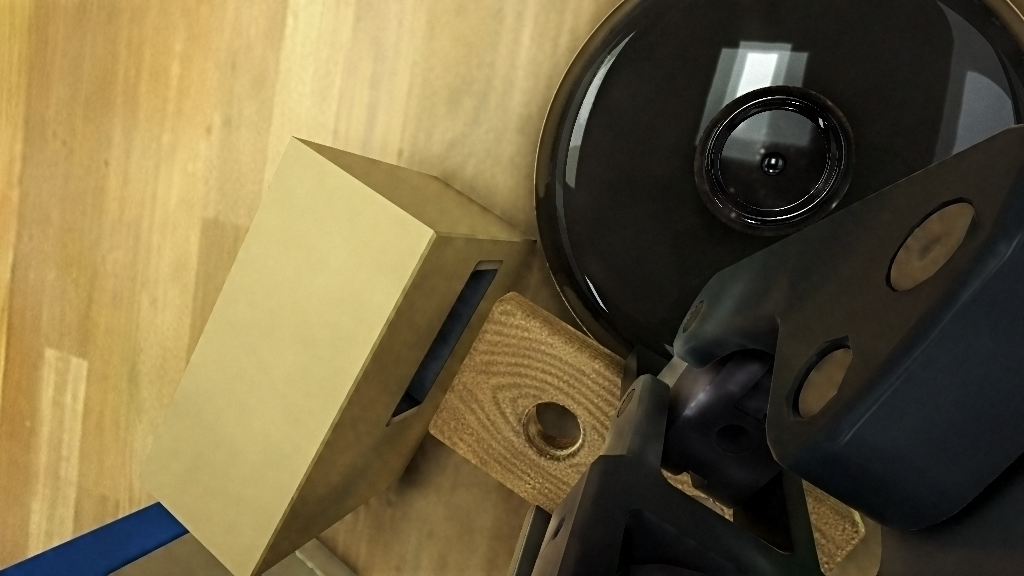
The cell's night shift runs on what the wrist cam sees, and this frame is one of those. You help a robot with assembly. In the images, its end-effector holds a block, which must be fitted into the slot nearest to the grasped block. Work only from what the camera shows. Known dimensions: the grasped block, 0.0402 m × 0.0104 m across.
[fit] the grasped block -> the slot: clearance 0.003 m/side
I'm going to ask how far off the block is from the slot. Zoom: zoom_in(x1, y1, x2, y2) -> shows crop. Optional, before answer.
zoom_in(220, 120, 660, 560)
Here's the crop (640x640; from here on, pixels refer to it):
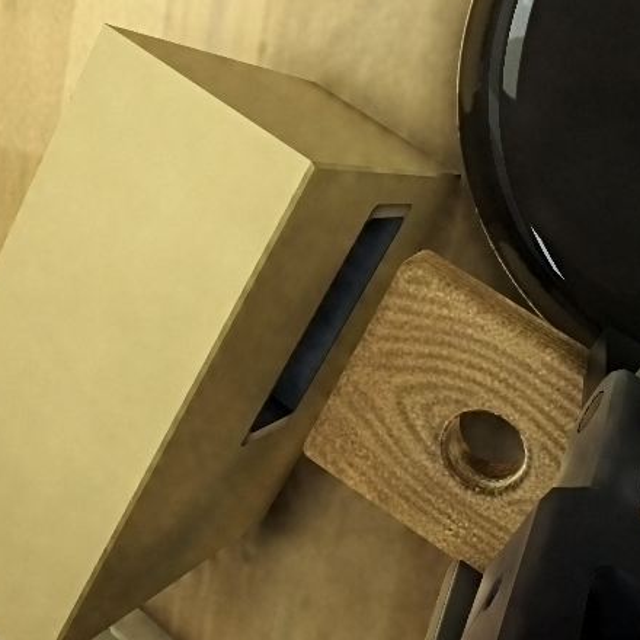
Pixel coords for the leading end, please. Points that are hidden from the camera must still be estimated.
(360, 350)
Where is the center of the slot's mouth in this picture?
(327, 324)
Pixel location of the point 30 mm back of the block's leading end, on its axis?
(513, 450)
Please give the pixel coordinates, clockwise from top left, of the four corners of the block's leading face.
(403, 257), (424, 244), (323, 428), (297, 453)
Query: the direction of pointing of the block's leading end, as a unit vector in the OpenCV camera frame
[-0.84, -0.52, 0.17]
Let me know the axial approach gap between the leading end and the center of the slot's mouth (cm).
1.08 cm
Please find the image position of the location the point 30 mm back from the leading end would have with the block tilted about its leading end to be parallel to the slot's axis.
(508, 458)
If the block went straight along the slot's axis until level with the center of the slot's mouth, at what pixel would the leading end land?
(310, 314)
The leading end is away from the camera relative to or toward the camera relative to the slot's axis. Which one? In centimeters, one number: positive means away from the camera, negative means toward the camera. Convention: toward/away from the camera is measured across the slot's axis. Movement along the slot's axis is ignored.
-1.12
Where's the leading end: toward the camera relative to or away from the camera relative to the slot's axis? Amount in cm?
toward, 1.12 cm
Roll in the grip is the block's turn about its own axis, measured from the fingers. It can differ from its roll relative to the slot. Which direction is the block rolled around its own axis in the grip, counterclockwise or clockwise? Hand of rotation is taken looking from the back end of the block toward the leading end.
counterclockwise
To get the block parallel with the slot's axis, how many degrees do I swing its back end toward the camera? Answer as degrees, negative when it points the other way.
5.3
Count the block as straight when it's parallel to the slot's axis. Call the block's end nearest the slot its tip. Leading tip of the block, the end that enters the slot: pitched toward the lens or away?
Toward the lens
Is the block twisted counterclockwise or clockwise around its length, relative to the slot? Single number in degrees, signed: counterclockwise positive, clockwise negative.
6.0
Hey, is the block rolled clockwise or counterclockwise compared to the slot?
counterclockwise
